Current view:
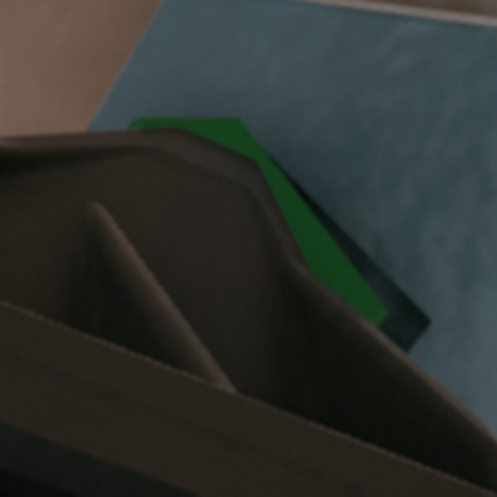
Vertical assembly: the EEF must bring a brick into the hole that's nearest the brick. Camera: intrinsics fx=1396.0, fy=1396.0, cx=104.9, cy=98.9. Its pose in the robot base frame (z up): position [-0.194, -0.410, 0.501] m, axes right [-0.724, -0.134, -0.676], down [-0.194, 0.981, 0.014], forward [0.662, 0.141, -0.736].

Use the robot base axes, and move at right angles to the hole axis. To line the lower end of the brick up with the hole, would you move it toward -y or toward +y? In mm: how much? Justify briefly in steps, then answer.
Move toward the bottom of the picture ≈ 4.2 mm, along [-0.44, 0.90, 0.00]
Move away from the viewer ≈ 0.6 mm, along [0.90, 0.44, 0.00]
y: 4.2 × 0.9 + 0.6 × 0.44 = 4.0 mm
So: +y, 4.0 mm
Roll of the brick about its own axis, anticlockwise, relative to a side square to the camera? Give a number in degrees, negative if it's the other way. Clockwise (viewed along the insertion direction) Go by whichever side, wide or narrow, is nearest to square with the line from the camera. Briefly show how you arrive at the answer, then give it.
Across its leading end, its midline runs from [170, 200] to [310, 395]
Square to the camera, that would run from [217, 169] to [258, 421]
So it's rolled about 33° anticlockwise
So: +33
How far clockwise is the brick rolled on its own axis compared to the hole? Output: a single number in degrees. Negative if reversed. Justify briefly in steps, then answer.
Across its leading end, its midline runs from [170, 200] to [310, 395]
Matched to the hole, that would run from [164, 208] to [317, 387]
So it's rolled about 6° clockwise
So: +6
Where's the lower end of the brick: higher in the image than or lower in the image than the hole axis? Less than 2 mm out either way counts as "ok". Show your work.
Leading end at [237, 293], hole at [273, 320]
Gap along the axis ≈ 6.9 mm
Pushed straight in, it lands at [269, 287]
Its miss has a component of 33.0 px toward the top of the picture
Scale that way ≈ 7.81 px/mm
Offset = 33.0 / 7.81 = 4.2 mm
So: higher
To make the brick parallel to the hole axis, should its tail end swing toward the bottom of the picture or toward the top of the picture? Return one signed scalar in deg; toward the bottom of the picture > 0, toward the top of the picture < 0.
+1
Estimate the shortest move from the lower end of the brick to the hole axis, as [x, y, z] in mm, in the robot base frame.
[-1.4, 4.0, 0.0]
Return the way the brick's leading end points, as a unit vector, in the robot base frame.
[-0.03, 0.01, -1.00]
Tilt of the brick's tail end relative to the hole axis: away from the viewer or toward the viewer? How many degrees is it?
away, 1°
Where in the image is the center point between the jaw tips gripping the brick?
[138, 257]
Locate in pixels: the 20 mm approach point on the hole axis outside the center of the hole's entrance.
[174, 342]
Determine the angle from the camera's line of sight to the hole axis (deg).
37°
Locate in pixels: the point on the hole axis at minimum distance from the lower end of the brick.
[241, 327]
